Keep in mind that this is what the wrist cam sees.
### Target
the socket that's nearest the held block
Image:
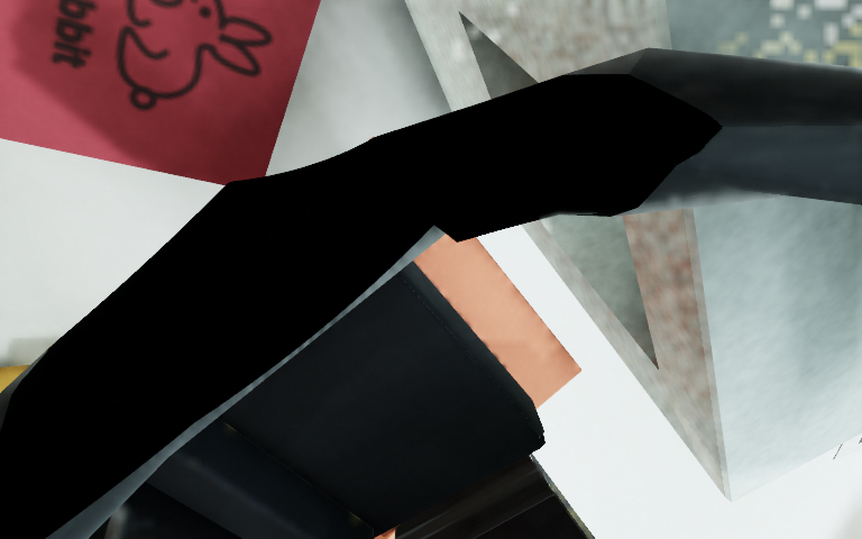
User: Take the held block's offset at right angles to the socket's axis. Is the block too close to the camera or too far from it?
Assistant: Too far
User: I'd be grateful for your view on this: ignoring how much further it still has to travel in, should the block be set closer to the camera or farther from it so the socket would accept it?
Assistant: closer
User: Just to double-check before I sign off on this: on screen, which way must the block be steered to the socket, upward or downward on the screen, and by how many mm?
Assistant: Upward, 1 mm
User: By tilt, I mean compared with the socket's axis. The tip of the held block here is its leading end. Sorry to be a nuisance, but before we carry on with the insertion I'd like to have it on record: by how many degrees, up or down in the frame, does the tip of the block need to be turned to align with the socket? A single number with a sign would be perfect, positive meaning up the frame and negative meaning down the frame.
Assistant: -12°
